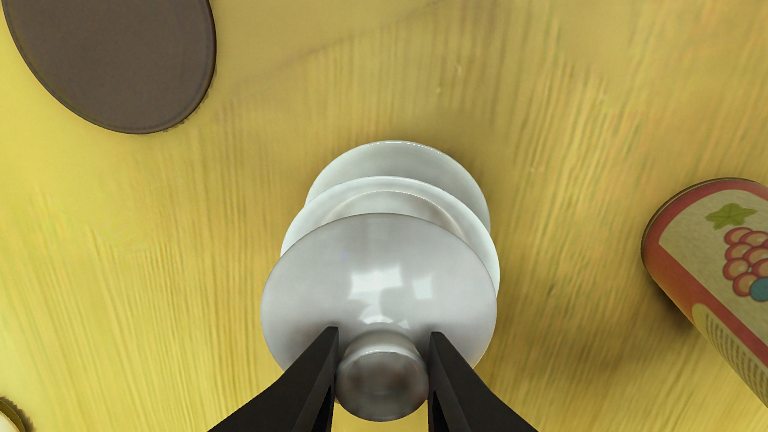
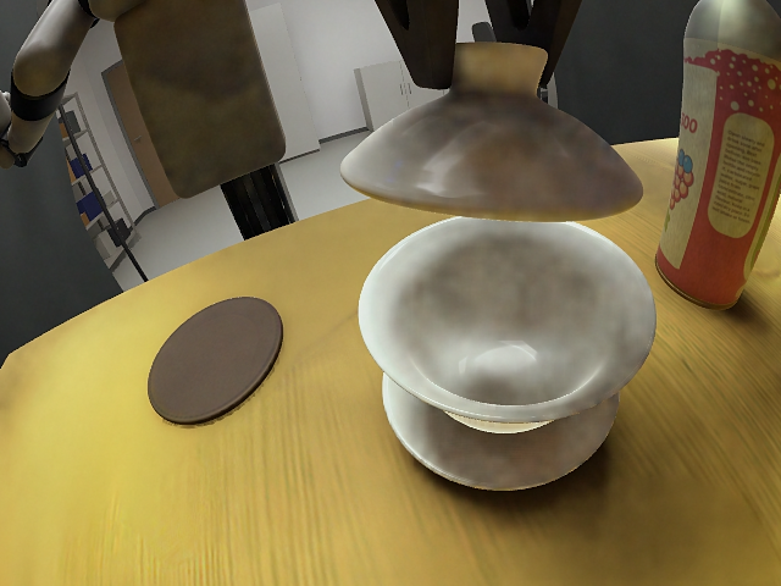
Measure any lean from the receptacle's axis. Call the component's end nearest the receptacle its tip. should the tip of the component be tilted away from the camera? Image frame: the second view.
yes

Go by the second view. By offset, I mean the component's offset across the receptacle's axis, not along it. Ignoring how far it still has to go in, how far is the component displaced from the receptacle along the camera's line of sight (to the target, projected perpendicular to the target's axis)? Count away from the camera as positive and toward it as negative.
+6 mm

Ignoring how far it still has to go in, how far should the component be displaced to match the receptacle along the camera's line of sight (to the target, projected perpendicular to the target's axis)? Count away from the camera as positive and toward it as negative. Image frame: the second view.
-6 mm

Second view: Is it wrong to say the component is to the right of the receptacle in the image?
Yes

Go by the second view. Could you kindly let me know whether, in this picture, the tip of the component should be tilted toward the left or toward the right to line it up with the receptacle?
The tip should be tilted toward the right.

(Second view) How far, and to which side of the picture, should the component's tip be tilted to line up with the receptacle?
5° to the right

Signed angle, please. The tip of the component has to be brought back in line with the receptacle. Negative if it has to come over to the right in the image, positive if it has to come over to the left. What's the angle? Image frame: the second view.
-5°
